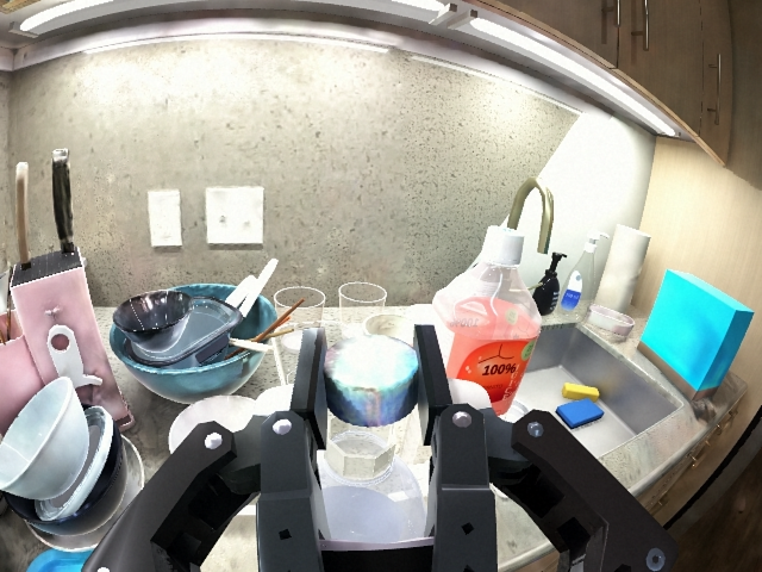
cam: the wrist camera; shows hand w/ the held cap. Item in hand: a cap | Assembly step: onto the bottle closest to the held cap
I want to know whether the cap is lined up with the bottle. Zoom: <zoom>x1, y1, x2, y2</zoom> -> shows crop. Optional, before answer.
<zoom>280, 330, 430, 480</zoom>
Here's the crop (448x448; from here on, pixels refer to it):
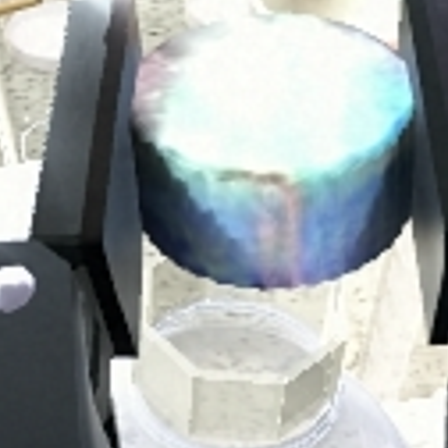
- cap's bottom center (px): (273, 192)
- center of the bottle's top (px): (242, 301)
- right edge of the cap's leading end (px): (415, 194)
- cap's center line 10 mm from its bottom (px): (271, 126)
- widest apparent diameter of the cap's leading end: 280 px
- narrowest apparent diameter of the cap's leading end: 180 px
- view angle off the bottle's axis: 43°
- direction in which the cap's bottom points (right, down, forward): [0.01, 0.93, 0.37]
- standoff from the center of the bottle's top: 16 mm
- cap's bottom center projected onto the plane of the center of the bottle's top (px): (261, 284)
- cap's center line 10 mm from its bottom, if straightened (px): (282, 127)

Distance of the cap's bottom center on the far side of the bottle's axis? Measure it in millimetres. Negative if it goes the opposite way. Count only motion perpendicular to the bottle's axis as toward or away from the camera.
+3

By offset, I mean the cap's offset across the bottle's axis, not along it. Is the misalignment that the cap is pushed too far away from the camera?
Yes

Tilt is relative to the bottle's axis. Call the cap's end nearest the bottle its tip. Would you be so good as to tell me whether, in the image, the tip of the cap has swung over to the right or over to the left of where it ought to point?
It has swung 7° over to the right.

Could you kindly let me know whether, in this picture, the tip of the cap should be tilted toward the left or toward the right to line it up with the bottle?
The tip should be tilted toward the left.
